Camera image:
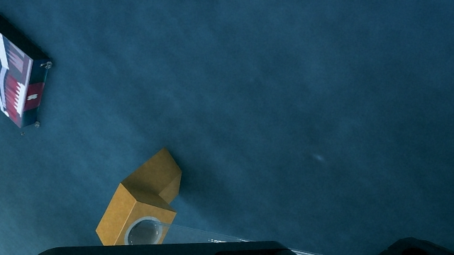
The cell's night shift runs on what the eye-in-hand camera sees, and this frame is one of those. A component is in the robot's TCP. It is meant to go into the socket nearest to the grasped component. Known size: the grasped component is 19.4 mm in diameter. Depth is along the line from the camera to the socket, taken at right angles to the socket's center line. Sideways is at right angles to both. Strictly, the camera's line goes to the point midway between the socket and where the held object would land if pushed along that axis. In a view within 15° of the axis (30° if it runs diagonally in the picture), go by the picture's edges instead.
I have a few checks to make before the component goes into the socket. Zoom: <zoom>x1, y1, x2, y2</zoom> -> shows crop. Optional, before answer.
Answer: <zoom>110, 155, 210, 255</zoom>
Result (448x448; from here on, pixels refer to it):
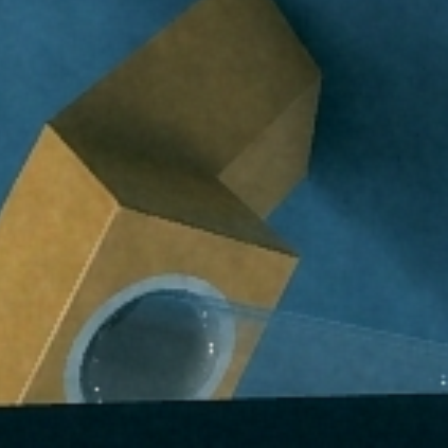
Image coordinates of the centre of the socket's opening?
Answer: x=152, y=358
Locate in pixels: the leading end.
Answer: x=151, y=360
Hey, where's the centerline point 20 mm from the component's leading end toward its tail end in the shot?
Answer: x=238, y=383
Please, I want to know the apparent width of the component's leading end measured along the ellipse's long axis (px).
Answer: 152 px
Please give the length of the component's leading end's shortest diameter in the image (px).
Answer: 116 px
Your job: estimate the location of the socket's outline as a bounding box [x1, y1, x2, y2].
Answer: [79, 288, 221, 426]
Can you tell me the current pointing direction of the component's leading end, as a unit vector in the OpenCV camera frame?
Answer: [-0.74, 0.08, 0.67]
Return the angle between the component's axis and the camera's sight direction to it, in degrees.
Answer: 35 deg
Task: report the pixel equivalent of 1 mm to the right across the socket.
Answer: 7.6
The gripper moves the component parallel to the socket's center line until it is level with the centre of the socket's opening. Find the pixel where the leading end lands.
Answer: x=136, y=340
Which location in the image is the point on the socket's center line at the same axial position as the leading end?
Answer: x=168, y=377
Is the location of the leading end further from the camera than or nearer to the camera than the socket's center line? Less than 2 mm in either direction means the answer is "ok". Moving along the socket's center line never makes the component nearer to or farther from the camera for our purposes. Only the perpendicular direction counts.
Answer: Nearer
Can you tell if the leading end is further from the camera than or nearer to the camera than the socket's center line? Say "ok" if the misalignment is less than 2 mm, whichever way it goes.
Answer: Nearer
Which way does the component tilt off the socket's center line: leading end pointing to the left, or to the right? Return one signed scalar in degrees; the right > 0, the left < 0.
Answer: -19
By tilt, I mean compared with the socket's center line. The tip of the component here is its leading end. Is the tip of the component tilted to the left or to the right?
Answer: The tip is tilted to the left.
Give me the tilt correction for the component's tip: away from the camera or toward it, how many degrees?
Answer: Toward the camera, 7°
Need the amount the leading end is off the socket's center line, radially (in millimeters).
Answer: 4.3 mm
